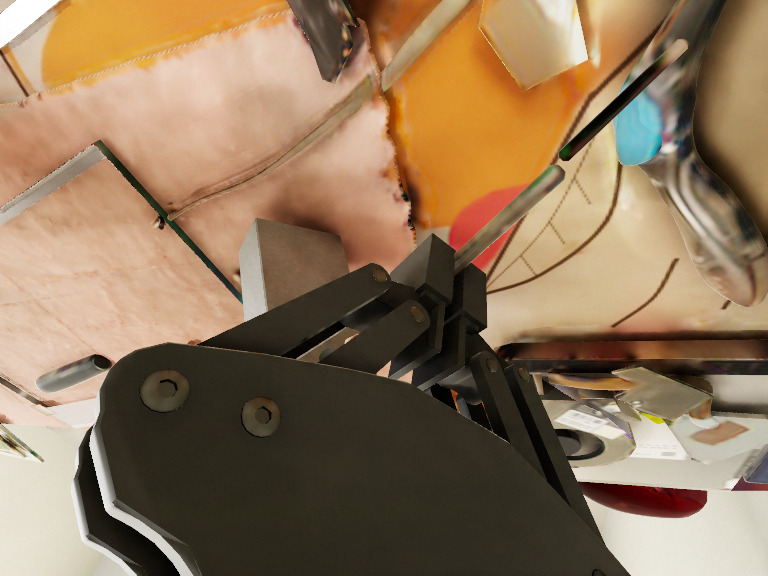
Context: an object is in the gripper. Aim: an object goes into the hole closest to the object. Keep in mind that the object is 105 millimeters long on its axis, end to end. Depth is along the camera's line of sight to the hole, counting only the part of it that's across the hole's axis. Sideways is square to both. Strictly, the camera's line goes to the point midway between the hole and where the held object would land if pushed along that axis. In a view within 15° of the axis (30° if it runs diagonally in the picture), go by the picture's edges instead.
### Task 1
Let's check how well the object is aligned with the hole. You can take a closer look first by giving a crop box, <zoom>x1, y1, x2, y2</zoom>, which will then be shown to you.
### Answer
<zoom>270, 310, 400, 440</zoom>
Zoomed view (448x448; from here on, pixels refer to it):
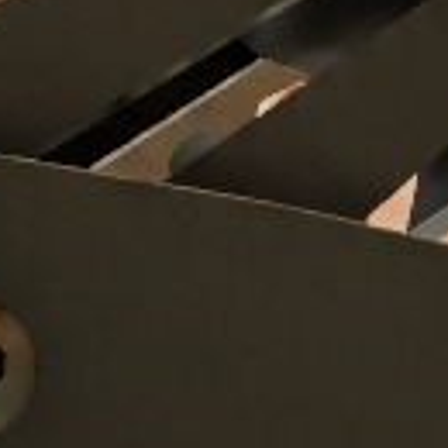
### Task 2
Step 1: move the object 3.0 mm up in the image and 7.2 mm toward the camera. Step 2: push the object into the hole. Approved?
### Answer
Not yet. That move goes the wrong way. Swing the object's rear end 7 deg toward the camera, pivoting on its leading end. Shift the object 3.0 mm up in the image and 7.2 mm away from the camera. Then push it straight in.
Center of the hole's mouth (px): (215, 175)
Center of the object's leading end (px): (291, 143)
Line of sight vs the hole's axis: 38 deg
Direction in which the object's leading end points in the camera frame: [-0.59, 0.60, 0.54]
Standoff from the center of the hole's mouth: 20.7 mm
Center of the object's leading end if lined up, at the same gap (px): (311, 81)
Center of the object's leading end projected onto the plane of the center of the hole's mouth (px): (193, 236)
